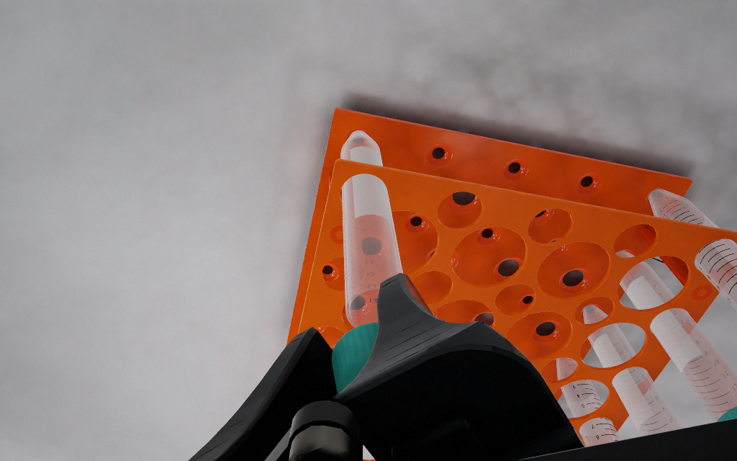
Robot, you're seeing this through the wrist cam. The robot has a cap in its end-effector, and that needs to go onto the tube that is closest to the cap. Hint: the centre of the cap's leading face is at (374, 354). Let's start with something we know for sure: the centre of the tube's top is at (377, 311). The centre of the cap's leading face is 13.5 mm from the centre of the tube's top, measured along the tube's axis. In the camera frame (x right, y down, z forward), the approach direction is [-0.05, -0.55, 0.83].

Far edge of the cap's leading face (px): (377, 384)
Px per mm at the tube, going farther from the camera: 2.8
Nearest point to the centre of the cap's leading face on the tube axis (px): (381, 348)
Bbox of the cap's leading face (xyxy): [331, 321, 416, 385]

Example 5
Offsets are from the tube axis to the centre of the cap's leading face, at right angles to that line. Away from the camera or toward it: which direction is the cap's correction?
Toward the camera.
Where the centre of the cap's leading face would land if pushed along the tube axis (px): (371, 317)

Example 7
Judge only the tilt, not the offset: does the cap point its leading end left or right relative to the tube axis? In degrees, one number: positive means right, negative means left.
-4.5

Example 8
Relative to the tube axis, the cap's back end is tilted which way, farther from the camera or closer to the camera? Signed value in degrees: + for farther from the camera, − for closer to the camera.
-1.5

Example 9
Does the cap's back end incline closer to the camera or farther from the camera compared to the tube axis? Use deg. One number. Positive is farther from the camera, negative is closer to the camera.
-1.5
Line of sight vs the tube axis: 41.8°
